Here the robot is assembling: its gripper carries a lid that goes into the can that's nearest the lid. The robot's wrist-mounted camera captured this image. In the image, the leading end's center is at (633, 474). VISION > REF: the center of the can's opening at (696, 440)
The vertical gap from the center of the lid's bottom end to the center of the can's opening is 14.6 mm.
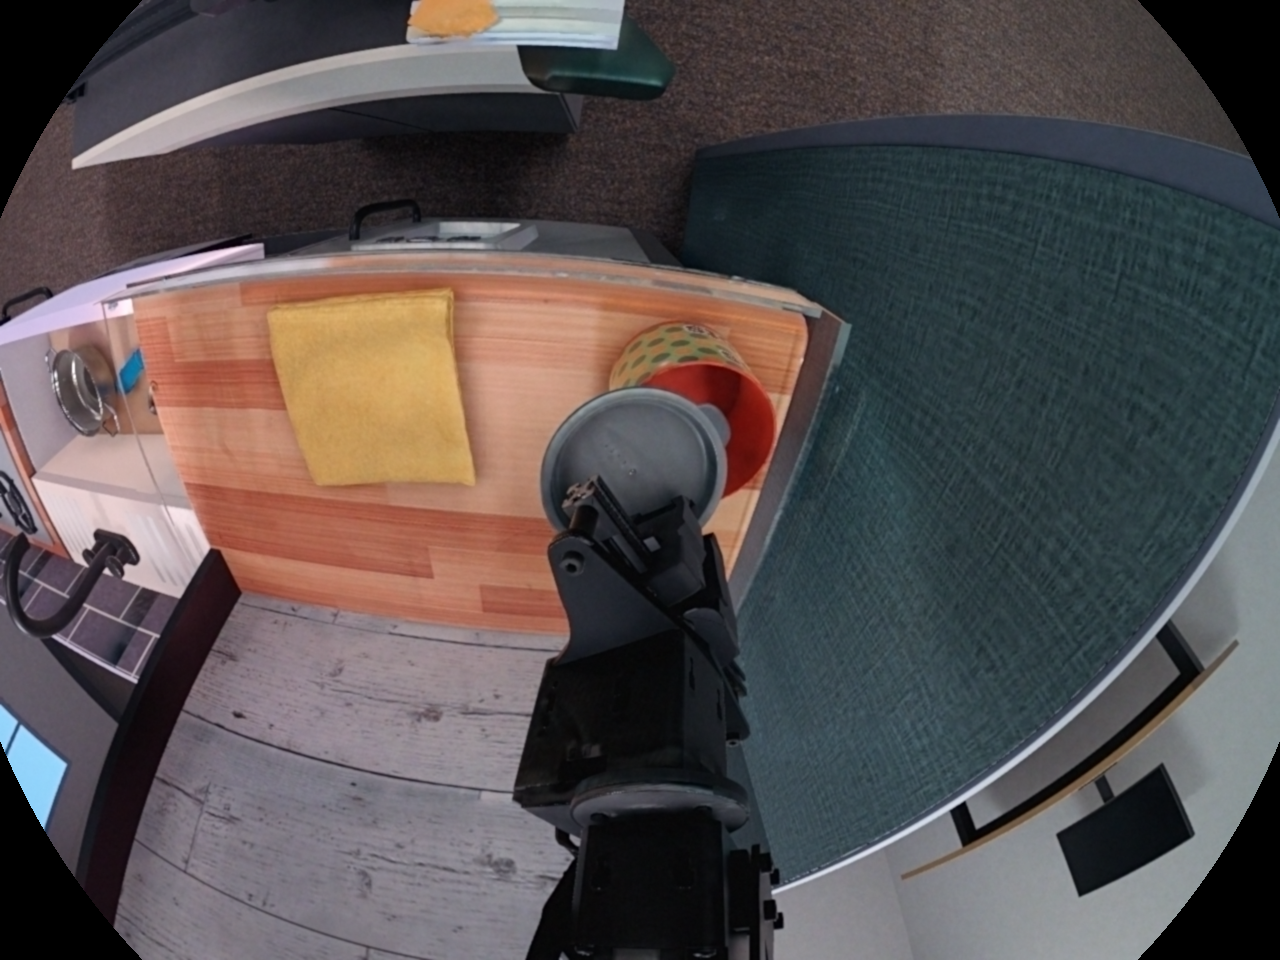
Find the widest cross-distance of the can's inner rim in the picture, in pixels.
160 px
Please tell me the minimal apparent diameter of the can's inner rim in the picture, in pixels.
137 px
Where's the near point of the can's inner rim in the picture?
(683, 365)
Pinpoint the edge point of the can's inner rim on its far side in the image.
(707, 502)
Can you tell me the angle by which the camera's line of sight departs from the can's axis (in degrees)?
32°
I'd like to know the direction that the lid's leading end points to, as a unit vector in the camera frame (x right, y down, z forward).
[-0.23, -0.40, 0.89]
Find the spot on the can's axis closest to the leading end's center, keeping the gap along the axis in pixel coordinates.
(703, 460)
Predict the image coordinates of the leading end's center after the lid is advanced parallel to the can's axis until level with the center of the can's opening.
(630, 453)
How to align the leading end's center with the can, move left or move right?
right
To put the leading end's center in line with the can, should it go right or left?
right
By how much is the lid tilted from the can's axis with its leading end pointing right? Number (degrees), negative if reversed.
-11
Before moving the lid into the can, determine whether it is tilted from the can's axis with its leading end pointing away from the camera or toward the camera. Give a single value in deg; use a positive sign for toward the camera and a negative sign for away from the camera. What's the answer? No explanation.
-8
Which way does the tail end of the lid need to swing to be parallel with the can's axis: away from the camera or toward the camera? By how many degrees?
away, 8°
